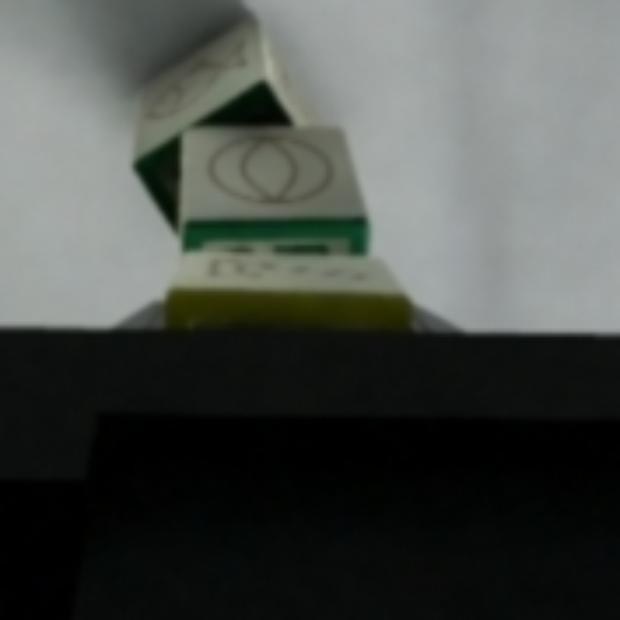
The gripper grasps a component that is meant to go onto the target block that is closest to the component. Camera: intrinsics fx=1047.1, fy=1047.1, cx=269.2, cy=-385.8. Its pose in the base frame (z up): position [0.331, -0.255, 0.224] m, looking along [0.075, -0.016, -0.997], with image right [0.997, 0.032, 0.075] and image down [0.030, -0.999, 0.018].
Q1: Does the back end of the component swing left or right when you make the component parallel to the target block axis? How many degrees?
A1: right, 1°

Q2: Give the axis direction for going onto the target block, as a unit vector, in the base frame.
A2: [0.00, 0.00, -1.00]

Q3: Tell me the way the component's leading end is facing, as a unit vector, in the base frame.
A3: [0.07, -0.42, -0.90]

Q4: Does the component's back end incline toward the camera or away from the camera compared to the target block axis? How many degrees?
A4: toward, 25°

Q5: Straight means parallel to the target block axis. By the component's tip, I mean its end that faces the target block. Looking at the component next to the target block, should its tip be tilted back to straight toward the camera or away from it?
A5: Its tip should be tilted back toward the camera.

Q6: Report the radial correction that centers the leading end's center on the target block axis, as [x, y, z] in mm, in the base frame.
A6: [0.7, -4.1, 0.0]

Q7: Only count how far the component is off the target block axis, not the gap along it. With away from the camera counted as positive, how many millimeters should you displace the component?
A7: 4 mm
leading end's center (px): x=281, y=376
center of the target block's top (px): x=274, y=313
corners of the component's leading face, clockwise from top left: x=181, y=249, x=386, y=256, x=389, y=515, x=166, y=507
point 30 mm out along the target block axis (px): x=293, y=472
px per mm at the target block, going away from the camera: 6.2
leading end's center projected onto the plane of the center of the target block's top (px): x=270, y=288
